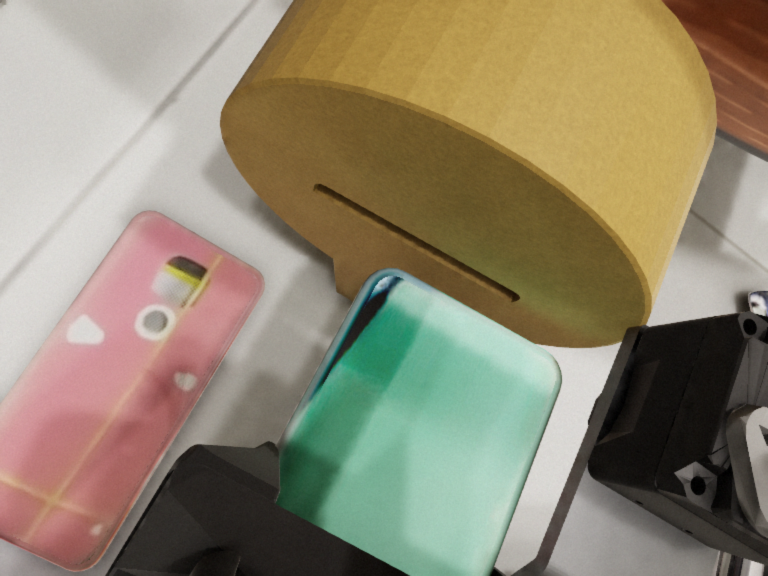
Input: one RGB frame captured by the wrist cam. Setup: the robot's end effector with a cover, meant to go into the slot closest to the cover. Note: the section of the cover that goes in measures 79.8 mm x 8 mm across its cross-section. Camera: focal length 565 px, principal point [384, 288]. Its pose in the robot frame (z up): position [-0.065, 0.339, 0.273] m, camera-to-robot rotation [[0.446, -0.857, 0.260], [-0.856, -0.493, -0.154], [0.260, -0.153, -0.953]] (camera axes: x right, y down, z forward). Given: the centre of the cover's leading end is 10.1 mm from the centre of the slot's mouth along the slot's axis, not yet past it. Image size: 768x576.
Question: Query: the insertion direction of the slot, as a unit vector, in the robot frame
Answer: [1.00, 0.00, 0.00]
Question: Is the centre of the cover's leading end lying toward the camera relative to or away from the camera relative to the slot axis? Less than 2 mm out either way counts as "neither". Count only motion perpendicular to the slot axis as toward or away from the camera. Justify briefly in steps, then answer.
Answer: Leading end at [473, 311], slot at [417, 244]
Gap along the axis ≈ 10.1 mm
Pushed straight in, it lands at [485, 287]
Its miss has a component of 10.0 px away from the camera
Scale that way ≈ 0.96 px/mm
Offset = 10.0 / 0.96 = 10.4 mm
So: away
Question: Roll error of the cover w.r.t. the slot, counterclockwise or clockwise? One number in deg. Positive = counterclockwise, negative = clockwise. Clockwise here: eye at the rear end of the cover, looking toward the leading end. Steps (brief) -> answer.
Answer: Across its leading end, its midline runs from [391, 265] to [554, 356]
Matched to the slot, that would run from [391, 264] to [553, 356]
So it's rolled about 1° counterclockwise
So: 1
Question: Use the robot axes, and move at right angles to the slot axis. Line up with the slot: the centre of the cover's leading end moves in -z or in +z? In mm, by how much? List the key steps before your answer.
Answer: Move right ≈ -28.3 mm, along [0.00, -0.97, 0.25]
Move away from the camera ≈ -10.3 mm, along [0.00, -0.25, -0.97]
z: -28.3 × 0.25 + -10.3 × -0.97 = 2.9 mm
So: +z, 2.9 mm
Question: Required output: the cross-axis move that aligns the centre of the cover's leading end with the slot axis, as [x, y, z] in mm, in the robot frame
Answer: [0.0, 30.0, 2.9]
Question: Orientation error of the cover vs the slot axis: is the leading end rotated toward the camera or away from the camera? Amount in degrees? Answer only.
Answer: away, 4 degrees
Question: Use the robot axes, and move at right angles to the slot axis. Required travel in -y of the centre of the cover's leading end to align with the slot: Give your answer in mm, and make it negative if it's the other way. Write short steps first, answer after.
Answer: Move right ≈ -28.3 mm, along [0.00, -0.97, 0.25]
Move away from the camera ≈ -10.3 mm, along [0.00, -0.25, -0.97]
y: -28.3 × -0.97 + -10.3 × -0.25 = 30.0 mm
So: -30.0
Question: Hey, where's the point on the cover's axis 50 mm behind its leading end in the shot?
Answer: [415, 439]
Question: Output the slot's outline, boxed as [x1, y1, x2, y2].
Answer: [313, 184, 520, 302]
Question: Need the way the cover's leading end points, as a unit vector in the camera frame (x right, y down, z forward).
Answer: [0.44, -0.84, 0.33]
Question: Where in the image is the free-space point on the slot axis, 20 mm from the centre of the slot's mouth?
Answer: [392, 293]
